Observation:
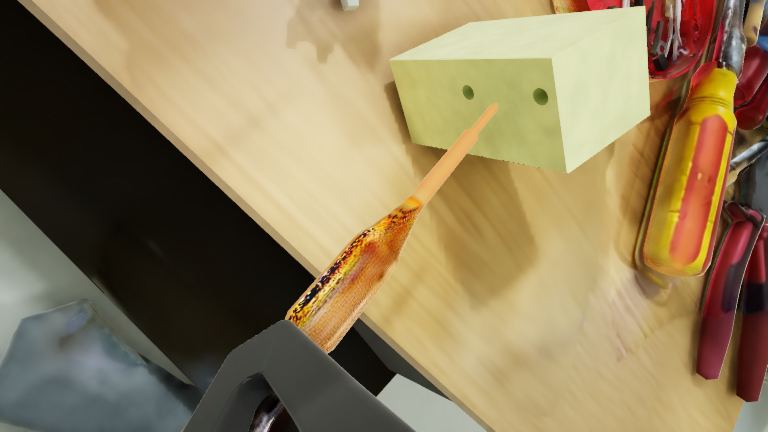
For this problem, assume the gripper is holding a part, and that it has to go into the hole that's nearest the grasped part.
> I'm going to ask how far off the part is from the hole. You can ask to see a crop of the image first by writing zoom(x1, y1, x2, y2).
zoom(390, 10, 600, 220)
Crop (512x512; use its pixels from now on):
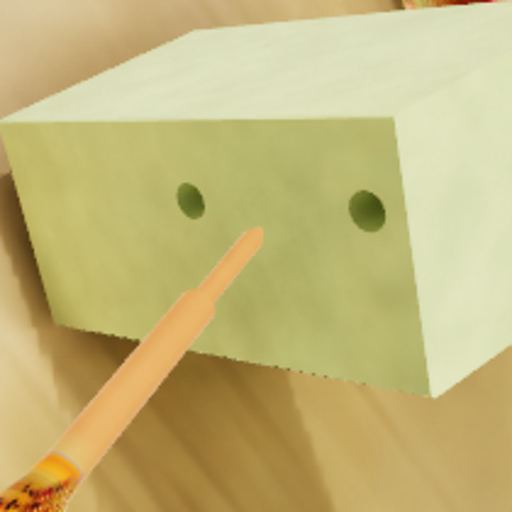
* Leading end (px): (260, 229)
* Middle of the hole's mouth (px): (367, 211)
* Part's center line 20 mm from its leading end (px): (175, 332)
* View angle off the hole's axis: 44°
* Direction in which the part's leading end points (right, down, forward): [0.58, -0.68, 0.45]

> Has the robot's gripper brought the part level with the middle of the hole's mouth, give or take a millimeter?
No
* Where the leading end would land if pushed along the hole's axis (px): (323, 193)

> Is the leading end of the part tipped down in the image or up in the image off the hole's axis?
Up

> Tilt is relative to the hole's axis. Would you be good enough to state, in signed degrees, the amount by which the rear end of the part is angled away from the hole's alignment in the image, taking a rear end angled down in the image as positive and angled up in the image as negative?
+15°

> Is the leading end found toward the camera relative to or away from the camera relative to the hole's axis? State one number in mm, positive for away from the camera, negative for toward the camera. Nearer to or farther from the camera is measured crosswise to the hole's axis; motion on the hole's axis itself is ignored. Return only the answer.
4.8

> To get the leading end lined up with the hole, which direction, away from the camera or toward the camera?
Toward

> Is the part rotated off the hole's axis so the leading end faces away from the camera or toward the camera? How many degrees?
4° away

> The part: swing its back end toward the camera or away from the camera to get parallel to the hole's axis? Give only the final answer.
Away
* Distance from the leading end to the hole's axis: 6.7 mm
